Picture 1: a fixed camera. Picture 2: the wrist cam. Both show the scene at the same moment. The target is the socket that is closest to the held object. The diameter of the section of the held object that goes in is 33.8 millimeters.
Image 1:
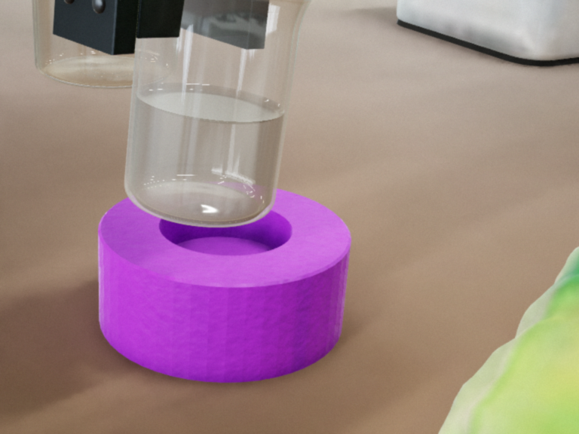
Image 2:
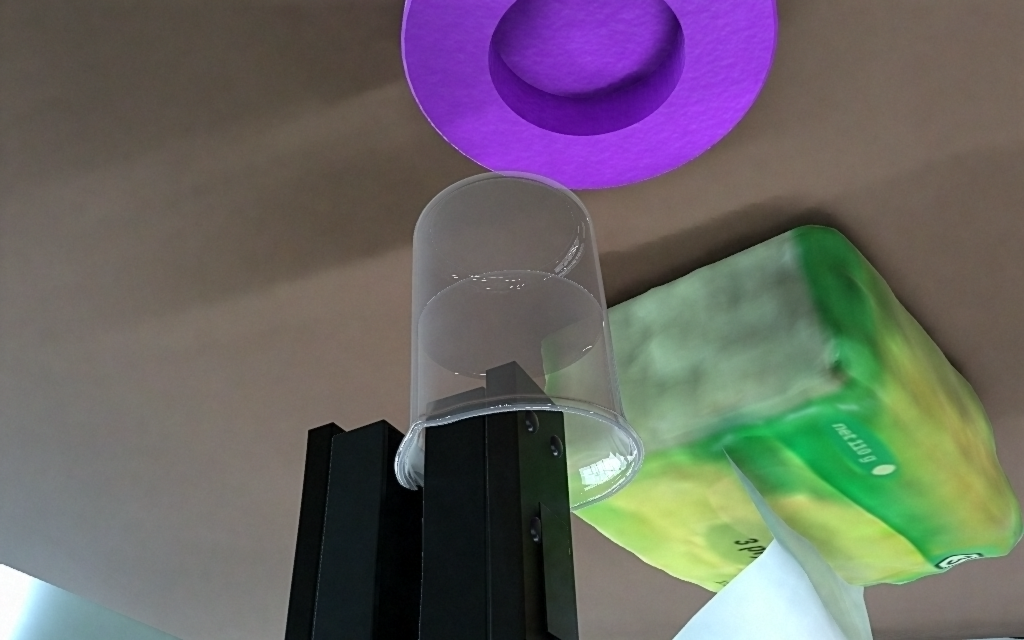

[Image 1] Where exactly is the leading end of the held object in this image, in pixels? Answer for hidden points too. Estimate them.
[198, 204]
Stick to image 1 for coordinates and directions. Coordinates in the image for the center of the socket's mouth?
[226, 226]
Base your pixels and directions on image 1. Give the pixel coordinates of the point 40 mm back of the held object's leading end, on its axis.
[219, 27]
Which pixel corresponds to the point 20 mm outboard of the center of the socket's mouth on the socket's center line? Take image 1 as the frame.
[229, 154]
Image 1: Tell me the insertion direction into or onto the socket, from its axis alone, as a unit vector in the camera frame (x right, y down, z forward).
[-0.07, 0.92, 0.39]
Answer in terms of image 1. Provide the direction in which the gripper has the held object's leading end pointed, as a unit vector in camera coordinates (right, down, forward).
[-0.14, 0.93, 0.34]
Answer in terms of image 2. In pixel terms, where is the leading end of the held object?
[503, 228]
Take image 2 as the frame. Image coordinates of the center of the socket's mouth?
[586, 62]
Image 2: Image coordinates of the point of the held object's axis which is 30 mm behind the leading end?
[512, 359]
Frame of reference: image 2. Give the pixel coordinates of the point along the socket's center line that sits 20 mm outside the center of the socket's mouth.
[588, 141]
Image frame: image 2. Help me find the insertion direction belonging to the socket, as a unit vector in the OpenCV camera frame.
[0.03, -0.82, 0.57]
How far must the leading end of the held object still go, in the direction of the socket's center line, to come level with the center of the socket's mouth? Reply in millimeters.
17.5 mm
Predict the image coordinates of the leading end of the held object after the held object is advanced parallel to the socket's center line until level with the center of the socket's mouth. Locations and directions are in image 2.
[506, 162]
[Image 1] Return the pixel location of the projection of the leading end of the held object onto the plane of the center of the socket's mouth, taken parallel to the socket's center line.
[196, 274]
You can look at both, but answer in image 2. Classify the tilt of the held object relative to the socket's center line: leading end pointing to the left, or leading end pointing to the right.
Left
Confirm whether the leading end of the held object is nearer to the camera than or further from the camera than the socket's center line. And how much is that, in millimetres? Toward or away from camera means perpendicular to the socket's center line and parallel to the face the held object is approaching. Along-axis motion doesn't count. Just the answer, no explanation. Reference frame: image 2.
Further, 24.5 mm
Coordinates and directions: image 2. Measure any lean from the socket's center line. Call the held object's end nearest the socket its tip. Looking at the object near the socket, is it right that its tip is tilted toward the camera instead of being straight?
No
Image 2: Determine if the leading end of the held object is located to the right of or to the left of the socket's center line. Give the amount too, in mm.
Left, 14.7 mm
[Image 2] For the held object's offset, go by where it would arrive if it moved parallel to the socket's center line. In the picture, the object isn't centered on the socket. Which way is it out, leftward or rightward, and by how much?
Leftward, 14.7 mm
